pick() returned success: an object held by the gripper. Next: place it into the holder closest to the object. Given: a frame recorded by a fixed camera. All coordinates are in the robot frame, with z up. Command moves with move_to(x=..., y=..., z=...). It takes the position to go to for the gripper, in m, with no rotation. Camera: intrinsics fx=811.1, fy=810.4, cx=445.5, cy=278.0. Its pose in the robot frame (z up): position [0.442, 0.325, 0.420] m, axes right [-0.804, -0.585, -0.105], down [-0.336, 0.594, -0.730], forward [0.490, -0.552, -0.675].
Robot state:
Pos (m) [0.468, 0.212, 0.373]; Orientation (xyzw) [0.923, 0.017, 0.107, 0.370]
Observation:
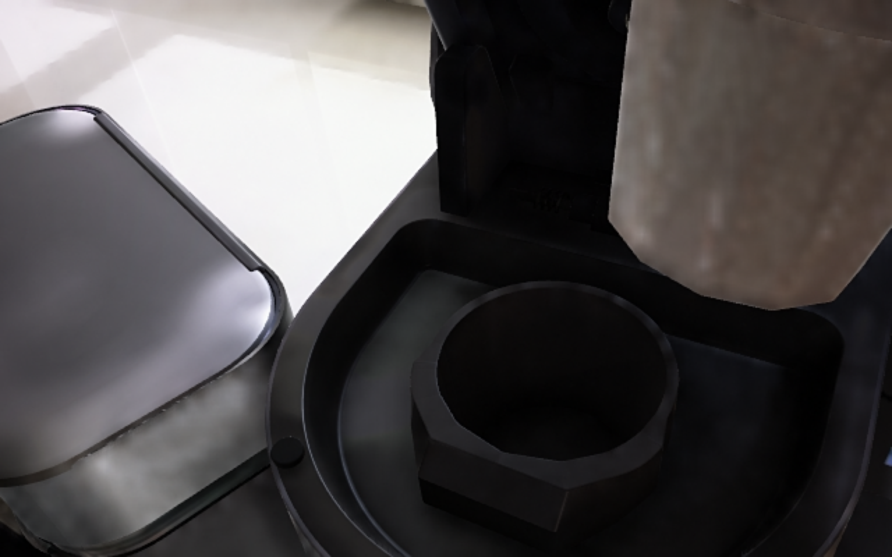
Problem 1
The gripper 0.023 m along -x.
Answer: move_to(x=0.445, y=0.212, z=0.373)

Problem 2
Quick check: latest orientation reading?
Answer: [0.923, 0.017, 0.107, 0.370]
